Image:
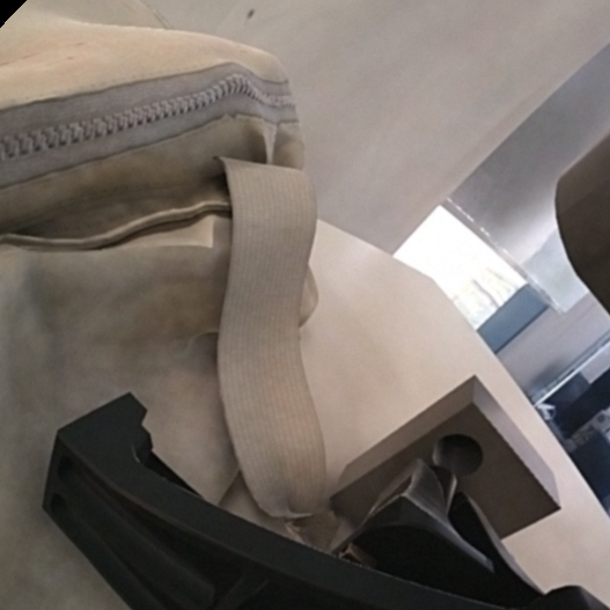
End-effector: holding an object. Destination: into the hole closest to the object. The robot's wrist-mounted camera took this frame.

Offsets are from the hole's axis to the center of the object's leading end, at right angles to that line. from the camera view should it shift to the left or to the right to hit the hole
to the right

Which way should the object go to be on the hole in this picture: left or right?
right

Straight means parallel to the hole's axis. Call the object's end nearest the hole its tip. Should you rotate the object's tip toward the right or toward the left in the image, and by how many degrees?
Toward the left, 5.2°

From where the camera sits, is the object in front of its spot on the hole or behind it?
behind

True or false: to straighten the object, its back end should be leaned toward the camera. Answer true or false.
true

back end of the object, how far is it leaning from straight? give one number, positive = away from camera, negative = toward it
+6.9°
